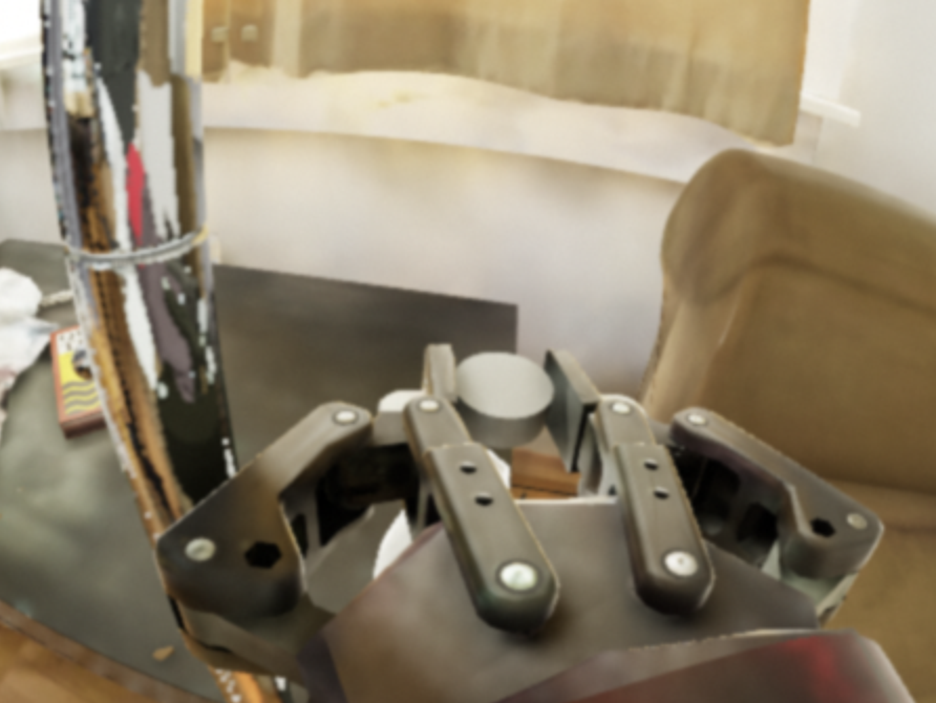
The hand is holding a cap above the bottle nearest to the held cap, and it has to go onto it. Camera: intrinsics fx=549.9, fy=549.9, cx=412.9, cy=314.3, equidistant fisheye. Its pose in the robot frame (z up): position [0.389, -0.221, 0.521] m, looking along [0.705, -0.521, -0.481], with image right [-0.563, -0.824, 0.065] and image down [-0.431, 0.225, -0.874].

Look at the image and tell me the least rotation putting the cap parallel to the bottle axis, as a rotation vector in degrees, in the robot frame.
[3, 3, 0]
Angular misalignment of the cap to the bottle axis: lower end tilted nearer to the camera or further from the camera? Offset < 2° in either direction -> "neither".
further
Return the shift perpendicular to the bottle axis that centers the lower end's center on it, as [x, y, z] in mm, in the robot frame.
[-1.3, 7.4, 0.0]
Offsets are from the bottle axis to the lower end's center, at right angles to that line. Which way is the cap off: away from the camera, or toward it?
away
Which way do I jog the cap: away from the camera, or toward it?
toward
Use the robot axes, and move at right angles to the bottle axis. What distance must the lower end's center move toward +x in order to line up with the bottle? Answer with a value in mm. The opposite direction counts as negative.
-1
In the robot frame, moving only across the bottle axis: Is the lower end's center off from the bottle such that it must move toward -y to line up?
no
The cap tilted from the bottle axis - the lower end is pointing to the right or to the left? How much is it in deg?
0°
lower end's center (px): (497, 413)
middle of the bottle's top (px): (472, 472)
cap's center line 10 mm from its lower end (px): (502, 388)
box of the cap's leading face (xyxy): [449, 382, 545, 448]
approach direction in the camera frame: [-0.07, 0.87, 0.48]
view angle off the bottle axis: 46°
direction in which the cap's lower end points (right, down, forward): [-0.04, 0.84, 0.55]
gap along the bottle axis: 20 mm
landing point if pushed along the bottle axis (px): (488, 461)
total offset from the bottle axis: 8 mm
